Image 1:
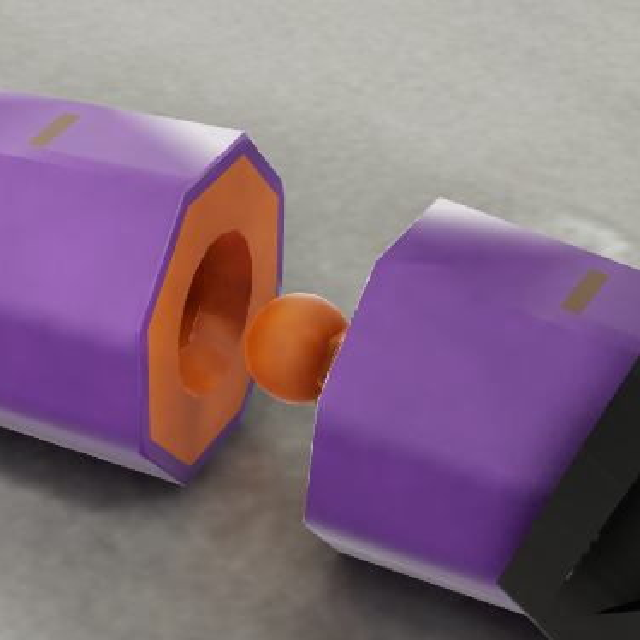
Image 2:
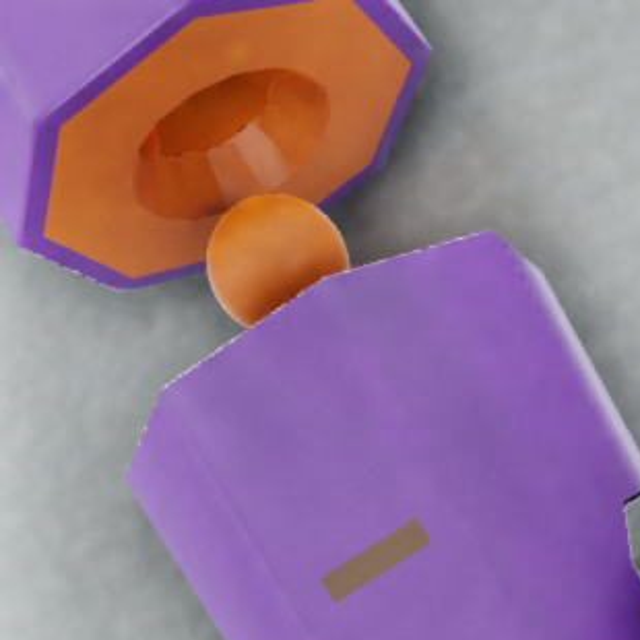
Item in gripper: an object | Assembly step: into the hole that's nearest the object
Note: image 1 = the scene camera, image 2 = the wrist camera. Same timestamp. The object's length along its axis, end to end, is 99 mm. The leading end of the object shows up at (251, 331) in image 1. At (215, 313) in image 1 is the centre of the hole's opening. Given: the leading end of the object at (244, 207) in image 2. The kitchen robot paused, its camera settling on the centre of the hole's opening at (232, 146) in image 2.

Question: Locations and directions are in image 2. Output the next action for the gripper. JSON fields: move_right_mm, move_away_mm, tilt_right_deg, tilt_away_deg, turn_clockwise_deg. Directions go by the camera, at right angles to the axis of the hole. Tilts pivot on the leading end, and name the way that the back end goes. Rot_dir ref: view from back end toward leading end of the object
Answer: {"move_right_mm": 1.7, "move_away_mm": -0.3, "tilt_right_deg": 2, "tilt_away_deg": -4, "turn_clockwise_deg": 0}
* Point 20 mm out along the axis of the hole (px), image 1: (396, 361)
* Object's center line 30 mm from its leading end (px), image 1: (525, 428)
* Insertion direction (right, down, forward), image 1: [-0.91, -0.29, 0.31]
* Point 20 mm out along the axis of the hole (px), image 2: (359, 351)
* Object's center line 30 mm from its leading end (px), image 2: (432, 532)
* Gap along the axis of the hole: 4.9 mm
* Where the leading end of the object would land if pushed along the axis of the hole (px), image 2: (214, 158)
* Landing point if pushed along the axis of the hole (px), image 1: (207, 320)
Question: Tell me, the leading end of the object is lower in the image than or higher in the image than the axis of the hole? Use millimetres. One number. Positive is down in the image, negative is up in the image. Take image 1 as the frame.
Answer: 0.9
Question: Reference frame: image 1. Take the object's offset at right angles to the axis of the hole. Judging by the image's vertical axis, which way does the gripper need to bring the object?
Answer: Up
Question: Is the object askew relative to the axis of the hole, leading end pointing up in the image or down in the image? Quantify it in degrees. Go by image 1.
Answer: Up, 4.2°
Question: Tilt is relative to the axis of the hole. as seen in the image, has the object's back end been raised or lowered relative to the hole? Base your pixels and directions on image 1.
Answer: it's been lowered.
